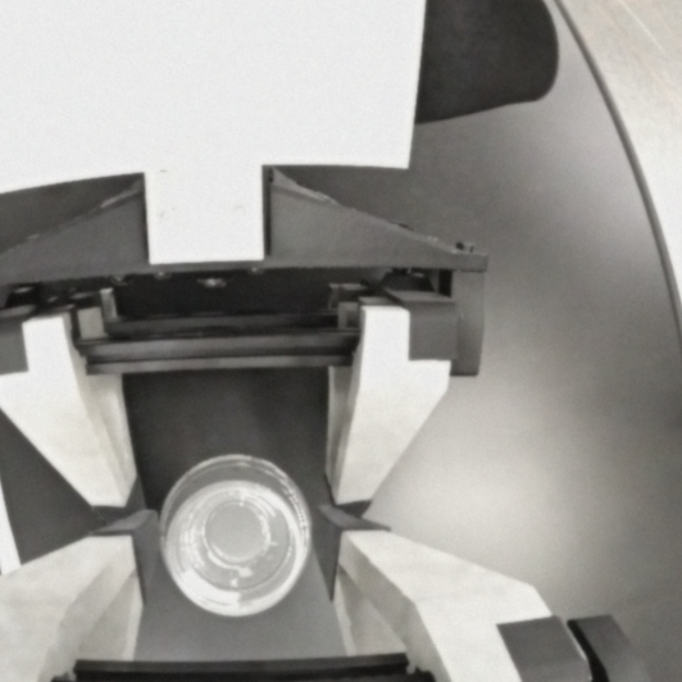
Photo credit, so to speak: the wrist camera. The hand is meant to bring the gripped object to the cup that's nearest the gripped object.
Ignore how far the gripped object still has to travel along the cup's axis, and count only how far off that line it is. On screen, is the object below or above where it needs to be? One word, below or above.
above
